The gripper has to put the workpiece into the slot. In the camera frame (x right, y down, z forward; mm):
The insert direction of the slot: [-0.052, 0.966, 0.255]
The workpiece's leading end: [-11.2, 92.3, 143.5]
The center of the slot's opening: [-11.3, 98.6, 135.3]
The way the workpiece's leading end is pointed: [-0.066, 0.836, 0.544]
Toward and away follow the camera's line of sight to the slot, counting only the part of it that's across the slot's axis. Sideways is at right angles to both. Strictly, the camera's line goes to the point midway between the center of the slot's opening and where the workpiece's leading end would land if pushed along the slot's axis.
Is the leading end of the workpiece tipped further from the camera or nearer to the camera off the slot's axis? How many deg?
further, 18.3°

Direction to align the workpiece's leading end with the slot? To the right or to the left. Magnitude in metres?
left, 0.0003 m

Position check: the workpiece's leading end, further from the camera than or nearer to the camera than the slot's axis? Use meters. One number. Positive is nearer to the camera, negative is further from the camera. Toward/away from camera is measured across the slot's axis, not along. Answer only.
-0.0095
